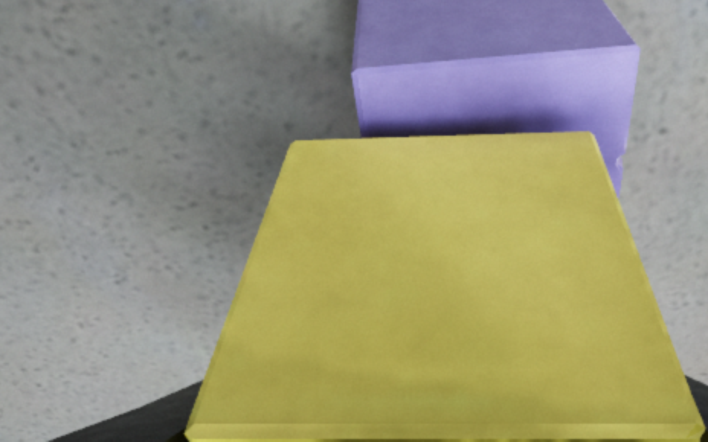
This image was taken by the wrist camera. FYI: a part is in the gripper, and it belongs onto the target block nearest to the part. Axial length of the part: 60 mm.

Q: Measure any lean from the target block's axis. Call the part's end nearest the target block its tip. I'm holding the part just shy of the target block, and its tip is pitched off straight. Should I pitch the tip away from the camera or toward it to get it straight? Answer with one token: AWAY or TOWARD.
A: TOWARD
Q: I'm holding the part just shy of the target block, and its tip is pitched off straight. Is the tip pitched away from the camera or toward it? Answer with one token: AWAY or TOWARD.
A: AWAY
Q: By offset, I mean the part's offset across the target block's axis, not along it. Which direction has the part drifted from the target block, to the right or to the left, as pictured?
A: It has drifted to the left.
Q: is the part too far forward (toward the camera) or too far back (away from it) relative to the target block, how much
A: too far back, 12 mm
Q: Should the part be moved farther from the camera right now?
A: No
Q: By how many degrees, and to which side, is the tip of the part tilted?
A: 4° to the right
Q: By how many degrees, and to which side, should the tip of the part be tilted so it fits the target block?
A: 4° to the left
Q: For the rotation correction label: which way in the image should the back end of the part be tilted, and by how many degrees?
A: Right, 4°
